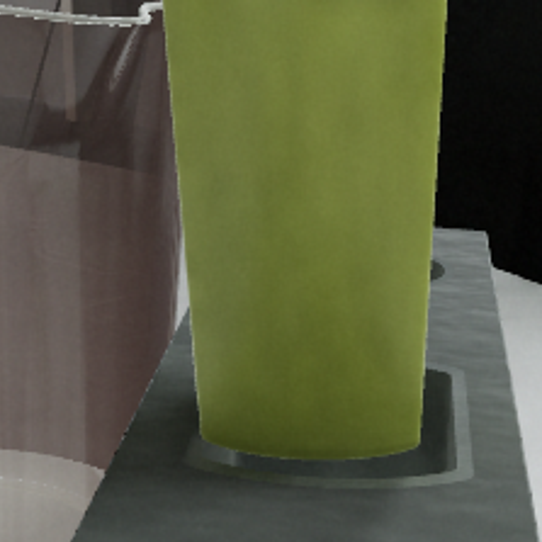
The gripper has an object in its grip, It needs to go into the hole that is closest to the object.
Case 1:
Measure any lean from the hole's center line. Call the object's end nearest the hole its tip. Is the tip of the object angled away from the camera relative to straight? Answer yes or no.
yes
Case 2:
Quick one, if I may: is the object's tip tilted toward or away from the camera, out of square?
Away
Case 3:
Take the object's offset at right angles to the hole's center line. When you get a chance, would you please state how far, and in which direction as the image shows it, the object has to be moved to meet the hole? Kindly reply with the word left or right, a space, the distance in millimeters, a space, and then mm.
right 2.3 mm
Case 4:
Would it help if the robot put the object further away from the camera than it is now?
Yes
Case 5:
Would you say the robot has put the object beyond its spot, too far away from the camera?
No
